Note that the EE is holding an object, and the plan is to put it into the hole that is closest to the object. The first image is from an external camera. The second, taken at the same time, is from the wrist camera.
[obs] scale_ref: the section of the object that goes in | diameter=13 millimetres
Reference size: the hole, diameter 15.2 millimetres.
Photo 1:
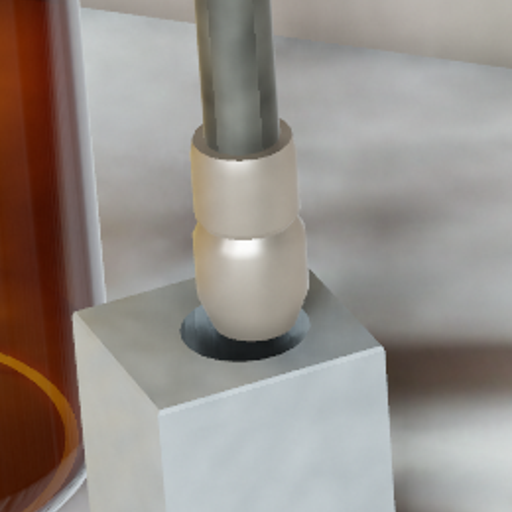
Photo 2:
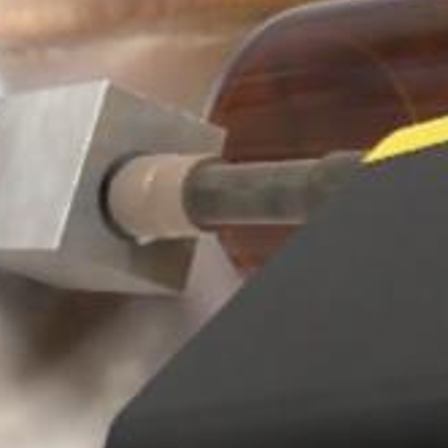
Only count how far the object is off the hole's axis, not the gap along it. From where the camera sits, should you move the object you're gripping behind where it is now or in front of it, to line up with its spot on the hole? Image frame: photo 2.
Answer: Behind

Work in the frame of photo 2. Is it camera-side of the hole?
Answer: Yes.
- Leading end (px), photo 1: (255, 326)
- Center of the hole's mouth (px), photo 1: (244, 327)
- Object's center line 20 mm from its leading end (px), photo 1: (245, 179)
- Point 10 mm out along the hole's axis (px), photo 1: (239, 254)
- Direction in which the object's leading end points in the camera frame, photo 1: [0.08, 0.87, 0.49]
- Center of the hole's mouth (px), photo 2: (138, 197)
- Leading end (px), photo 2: (130, 197)
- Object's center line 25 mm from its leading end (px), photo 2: (210, 194)
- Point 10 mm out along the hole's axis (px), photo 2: (168, 195)
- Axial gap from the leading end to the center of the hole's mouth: 0.9 mm
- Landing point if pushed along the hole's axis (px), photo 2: (128, 197)
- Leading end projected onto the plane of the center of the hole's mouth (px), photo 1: (256, 333)
